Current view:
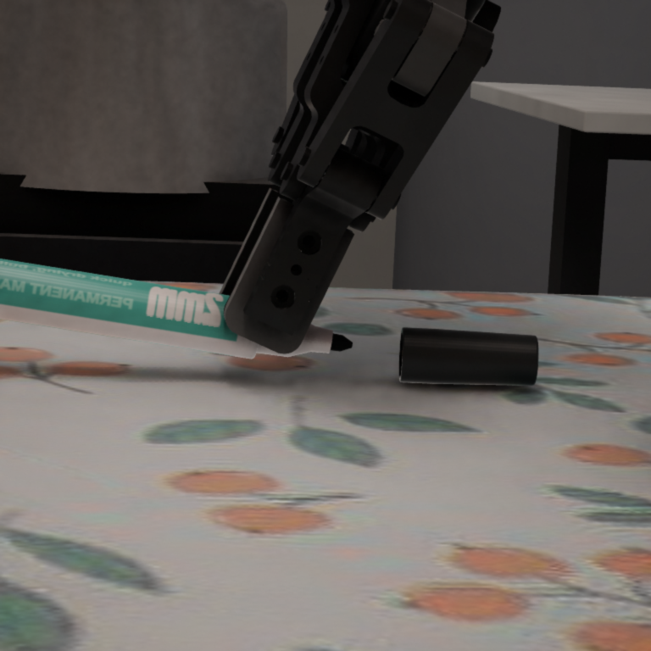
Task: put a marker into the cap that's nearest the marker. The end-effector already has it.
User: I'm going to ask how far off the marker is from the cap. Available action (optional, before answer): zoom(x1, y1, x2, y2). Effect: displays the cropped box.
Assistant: zoom(270, 270, 420, 420)
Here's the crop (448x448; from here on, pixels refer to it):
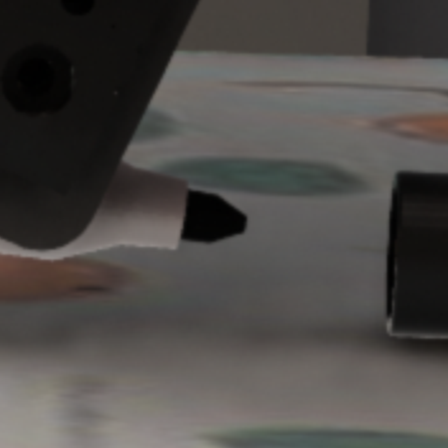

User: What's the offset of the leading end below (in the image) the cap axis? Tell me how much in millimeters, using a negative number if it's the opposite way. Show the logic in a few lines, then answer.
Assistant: Leading end at (245,224), cap at (392,253)
Gap along the axis ≈ 13.7 mm
Pushed straight in, it lands at (394,230)
Its miss has a component of 22.9 px toward the top of the picture
Scale that way ≈ 10.89 px/mm
Offset = 22.9 / 10.89 = 2.1 mm
=> -2.1

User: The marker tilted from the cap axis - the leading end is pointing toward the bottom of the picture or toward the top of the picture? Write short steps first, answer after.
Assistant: Leading end at (245,224)
10 mm back along its center line: (137,207)
If it were straight, that would be at (136,219)
The difference has a component of 12.4 px toward the top of the picture
At about 10.93 px/mm, that's 12.4 / 10.93 = 1.1 mm
Its tail end leans asin(1.1 / 10) = 6° that way, so its leading end points toward the bottom of the picture
=> Down
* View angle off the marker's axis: 83°
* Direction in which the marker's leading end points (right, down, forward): [0.98, 0.16, 0.11]
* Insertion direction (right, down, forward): [1.00, 0.04, 0.02]
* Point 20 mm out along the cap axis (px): (175,244)
